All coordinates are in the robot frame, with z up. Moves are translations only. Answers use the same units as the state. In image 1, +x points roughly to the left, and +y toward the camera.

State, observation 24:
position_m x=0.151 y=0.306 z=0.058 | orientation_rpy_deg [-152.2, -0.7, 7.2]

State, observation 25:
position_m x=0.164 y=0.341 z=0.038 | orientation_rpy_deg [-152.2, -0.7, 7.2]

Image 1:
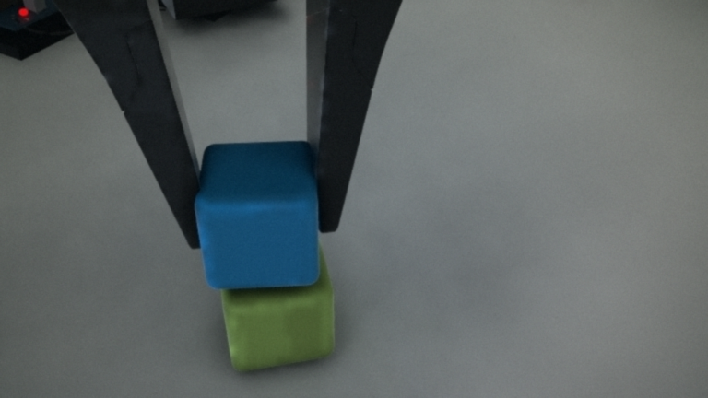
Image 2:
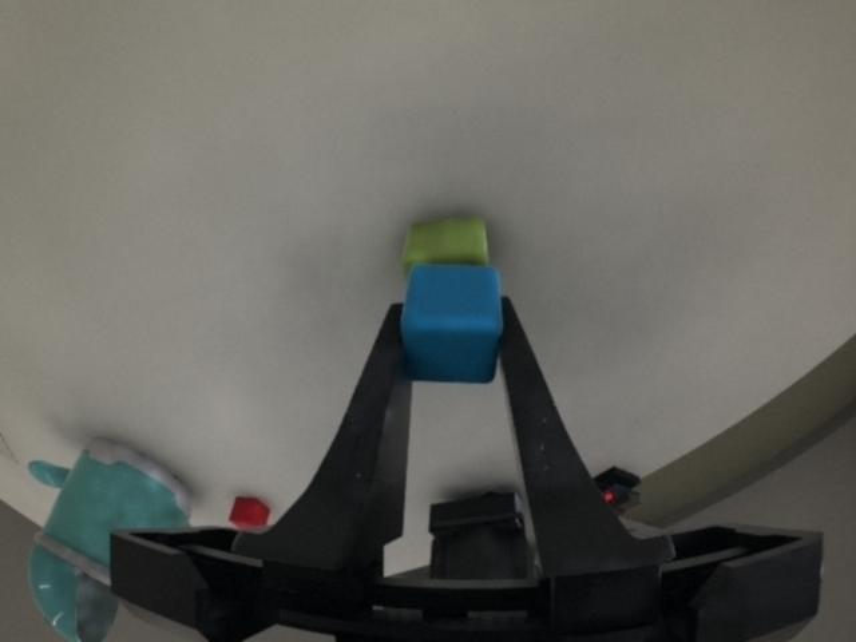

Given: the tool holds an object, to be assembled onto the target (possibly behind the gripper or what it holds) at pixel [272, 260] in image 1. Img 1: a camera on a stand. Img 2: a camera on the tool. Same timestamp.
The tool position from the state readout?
x=0.164 y=0.341 z=0.038

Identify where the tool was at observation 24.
x=0.151 y=0.306 z=0.058

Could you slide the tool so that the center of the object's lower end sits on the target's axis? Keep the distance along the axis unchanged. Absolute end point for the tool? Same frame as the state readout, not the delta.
x=0.162 y=0.341 z=0.038

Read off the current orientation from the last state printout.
[-152.2, -0.7, 7.2]
